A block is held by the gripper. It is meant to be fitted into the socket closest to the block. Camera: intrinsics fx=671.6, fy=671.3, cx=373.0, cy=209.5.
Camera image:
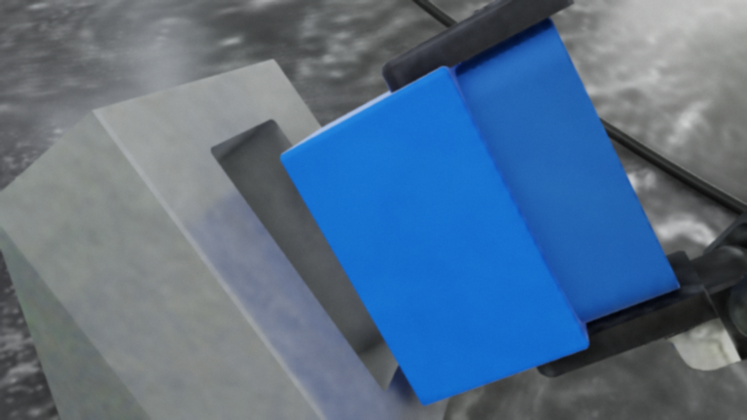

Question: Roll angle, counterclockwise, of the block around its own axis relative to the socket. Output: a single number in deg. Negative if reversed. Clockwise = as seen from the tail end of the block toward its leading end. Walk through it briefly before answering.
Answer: Across its leading end, its midline runs from (302, 140) to (433, 371)
Matched to the socket, that would run from (302, 140) to (433, 372)
So it's rolled about 1° counterclockwise
Final answer: 1

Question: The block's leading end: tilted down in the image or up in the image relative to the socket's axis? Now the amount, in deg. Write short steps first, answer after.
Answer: Leading end at (370, 259)
50 mm back along its center line: (574, 167)
If it were straight, that would be at (561, 147)
The difference has a component of 23.9 px down in the image
At about 4.9 px/mm, that's 23.9 / 4.9 = 4.9 mm
Its tail end leans asin(4.9 / 50) = 6° that way, so its leading end points up in the image
Final answer: 6° up

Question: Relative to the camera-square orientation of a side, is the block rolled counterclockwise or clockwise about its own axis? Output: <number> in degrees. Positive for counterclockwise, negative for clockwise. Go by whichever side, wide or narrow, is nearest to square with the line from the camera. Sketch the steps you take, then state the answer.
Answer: Across its leading end, its midline runs from (302, 140) to (433, 371)
Square to the camera, that would run from (314, 137) to (427, 385)
So it's rolled about 14° counterclockwise
Final answer: 14

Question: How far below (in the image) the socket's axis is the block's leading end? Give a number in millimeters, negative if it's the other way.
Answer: 8.1

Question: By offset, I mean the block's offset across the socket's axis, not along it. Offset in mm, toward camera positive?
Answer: -2.9 mm

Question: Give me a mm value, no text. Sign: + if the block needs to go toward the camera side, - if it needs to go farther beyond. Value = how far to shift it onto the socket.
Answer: 2.9

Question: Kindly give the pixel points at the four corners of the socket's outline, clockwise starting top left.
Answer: (208, 148), (273, 118), (417, 323), (385, 393)

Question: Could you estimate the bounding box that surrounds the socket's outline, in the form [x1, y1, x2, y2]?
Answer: [208, 118, 417, 393]

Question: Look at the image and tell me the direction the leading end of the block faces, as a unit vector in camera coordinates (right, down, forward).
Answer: [-0.85, 0.41, 0.34]

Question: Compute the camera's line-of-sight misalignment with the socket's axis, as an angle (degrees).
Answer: 61

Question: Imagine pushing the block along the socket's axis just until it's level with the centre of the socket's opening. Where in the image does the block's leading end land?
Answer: (348, 272)

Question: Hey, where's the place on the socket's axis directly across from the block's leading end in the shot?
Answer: (347, 232)
